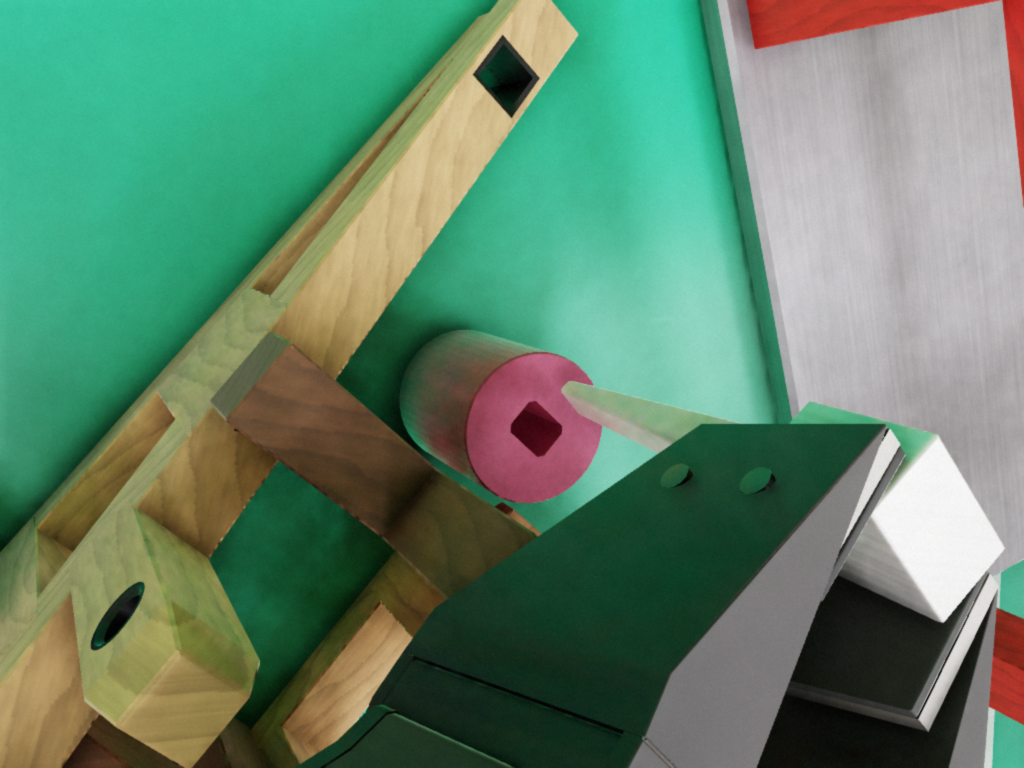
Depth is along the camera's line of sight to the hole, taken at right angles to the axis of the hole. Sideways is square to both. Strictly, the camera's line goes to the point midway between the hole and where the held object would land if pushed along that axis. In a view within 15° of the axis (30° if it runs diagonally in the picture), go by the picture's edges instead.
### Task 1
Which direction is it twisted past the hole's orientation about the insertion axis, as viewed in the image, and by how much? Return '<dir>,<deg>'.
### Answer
clockwise,6

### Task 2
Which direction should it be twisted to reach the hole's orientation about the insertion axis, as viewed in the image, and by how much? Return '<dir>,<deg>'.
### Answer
counterclockwise,6

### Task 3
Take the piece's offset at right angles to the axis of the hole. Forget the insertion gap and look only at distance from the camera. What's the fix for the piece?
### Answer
Move it toward the camera.

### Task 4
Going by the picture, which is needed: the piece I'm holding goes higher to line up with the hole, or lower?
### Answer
lower

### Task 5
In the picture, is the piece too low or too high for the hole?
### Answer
It's too high in the picture.
